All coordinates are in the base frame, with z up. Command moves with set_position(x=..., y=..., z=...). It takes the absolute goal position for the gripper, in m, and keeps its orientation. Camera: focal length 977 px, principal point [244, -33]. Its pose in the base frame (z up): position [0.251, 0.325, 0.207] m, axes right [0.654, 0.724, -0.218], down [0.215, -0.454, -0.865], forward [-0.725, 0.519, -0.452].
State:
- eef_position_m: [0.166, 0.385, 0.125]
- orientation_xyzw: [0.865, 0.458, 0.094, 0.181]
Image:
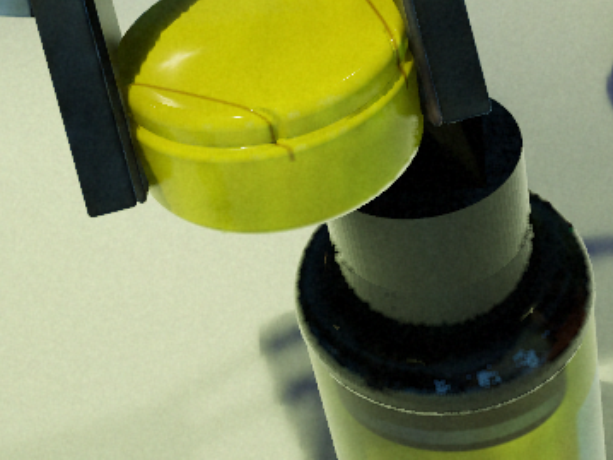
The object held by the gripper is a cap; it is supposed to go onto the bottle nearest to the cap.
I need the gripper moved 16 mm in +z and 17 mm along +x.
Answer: set_position(x=0.183, y=0.385, z=0.141)
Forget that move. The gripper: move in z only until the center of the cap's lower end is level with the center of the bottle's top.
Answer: set_position(x=0.166, y=0.385, z=0.108)
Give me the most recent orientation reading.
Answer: [0.865, 0.458, 0.094, 0.181]
